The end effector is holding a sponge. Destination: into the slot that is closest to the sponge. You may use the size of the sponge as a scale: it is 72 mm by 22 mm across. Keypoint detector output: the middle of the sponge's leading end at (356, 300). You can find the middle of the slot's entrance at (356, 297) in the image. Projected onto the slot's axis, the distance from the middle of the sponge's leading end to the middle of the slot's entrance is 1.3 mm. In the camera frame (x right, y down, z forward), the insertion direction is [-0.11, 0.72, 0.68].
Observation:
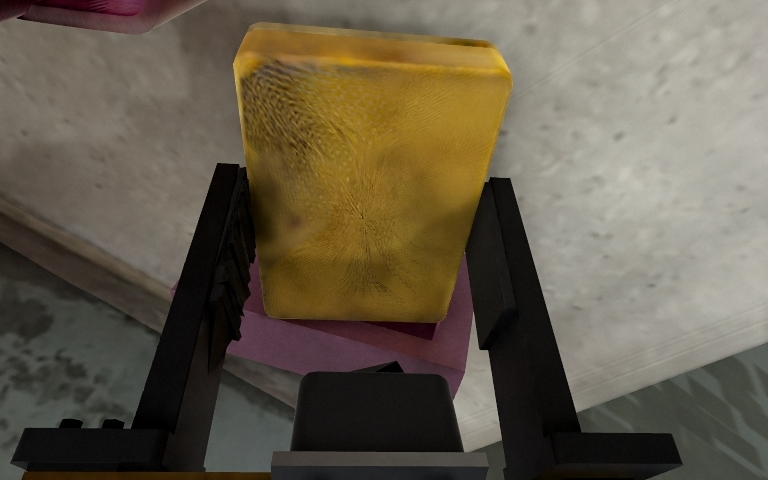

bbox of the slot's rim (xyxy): [264, 257, 444, 341]
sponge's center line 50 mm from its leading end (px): (363, 208)
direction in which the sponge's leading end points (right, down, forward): [-0.09, 0.73, 0.68]
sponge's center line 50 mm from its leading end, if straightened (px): (366, 209)
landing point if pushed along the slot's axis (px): (356, 302)

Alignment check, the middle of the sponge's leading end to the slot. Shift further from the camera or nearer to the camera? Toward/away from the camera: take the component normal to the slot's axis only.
further

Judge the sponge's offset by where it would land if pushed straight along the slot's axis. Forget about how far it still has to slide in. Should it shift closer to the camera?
No

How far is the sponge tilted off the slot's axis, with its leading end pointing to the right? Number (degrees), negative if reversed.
+1

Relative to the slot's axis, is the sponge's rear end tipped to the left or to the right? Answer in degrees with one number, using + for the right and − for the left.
-1

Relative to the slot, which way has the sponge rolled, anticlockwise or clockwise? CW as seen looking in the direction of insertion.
anticlockwise

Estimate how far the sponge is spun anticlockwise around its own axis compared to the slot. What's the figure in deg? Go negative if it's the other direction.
+16

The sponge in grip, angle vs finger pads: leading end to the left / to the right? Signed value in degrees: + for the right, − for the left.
0
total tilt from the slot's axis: 1°
